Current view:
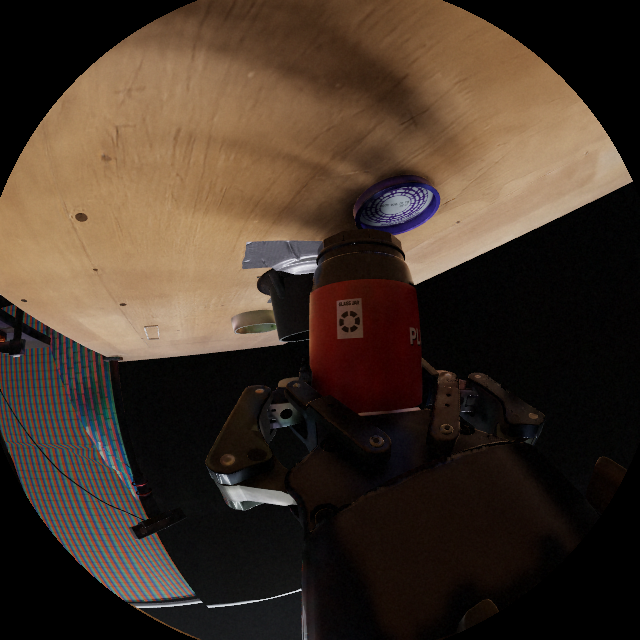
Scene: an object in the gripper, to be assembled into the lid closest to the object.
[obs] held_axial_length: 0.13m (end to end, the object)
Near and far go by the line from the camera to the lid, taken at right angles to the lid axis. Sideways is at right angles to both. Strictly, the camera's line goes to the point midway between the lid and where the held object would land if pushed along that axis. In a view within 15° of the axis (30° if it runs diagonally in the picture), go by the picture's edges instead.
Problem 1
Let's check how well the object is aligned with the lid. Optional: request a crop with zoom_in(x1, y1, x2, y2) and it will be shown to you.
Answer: zoom_in(160, 100, 530, 470)
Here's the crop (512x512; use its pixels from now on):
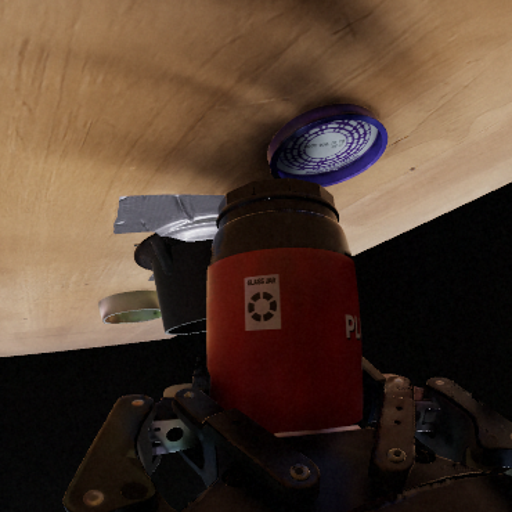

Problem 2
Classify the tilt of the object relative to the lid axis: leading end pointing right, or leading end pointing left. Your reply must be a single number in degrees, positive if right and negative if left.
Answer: 10

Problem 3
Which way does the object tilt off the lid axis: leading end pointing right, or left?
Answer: Right

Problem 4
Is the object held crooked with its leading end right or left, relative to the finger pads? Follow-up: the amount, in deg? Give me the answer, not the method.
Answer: 0 degrees
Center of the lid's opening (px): [330, 156]
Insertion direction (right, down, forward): [-0.20, -0.96, 0.18]
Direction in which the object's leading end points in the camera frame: [-0.01, -0.99, 0.17]
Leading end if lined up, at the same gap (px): [342, 185]
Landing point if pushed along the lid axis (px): [267, 176]
